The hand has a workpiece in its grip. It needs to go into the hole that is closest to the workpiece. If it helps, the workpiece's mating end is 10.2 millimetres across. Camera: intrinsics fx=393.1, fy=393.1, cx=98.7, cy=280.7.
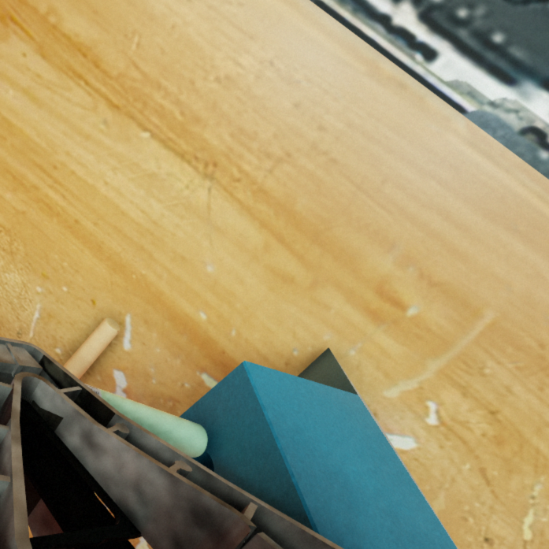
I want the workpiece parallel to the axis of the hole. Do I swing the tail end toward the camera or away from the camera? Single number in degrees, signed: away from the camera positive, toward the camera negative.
2

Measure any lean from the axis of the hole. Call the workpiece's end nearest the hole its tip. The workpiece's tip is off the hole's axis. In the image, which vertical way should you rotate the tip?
Up

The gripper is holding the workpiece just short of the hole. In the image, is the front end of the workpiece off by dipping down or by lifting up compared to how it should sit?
down
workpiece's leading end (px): (198, 441)
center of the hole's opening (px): (201, 470)
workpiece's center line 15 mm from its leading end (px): (156, 428)
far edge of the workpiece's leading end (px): (187, 439)
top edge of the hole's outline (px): (202, 450)
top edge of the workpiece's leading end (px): (200, 424)
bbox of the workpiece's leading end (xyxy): [187, 424, 209, 458]
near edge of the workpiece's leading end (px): (209, 442)
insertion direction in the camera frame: [0.89, 0.30, 0.35]
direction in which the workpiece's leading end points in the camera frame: [0.86, 0.38, 0.35]
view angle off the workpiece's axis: 50 deg
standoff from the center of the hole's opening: 2.1 mm
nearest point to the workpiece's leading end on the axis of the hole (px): (195, 469)
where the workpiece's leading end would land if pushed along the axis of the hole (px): (203, 442)
